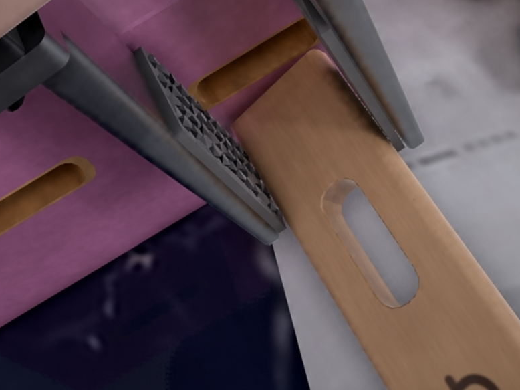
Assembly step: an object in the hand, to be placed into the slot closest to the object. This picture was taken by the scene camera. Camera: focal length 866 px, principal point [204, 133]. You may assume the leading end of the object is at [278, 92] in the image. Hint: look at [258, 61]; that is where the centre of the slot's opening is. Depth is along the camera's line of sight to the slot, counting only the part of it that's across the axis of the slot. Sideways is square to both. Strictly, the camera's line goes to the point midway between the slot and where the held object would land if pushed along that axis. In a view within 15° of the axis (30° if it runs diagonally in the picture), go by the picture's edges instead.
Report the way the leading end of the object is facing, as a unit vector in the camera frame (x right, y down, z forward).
[-0.42, -0.73, 0.54]
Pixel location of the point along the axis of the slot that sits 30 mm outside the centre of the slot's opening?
[324, 160]
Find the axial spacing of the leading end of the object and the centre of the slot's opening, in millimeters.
2.1 mm
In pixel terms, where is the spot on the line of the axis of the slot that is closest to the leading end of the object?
[262, 68]
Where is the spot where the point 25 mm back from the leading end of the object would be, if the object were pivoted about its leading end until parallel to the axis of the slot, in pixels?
[331, 172]
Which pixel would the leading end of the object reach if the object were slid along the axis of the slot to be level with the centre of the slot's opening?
[274, 86]
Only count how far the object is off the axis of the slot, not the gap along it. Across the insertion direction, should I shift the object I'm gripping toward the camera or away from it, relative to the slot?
I should shift it toward the camera.
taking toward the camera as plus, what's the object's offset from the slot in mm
-12.7 mm
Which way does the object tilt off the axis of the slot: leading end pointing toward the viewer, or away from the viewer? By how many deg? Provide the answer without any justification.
Away, 1.2°
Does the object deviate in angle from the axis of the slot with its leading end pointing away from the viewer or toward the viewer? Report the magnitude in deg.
Away, 1.2°
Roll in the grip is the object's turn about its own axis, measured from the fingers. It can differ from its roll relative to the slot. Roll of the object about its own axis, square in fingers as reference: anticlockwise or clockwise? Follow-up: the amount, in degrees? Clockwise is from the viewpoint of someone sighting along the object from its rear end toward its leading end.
Anticlockwise, 14.6°
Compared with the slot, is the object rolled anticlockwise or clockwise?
Anticlockwise
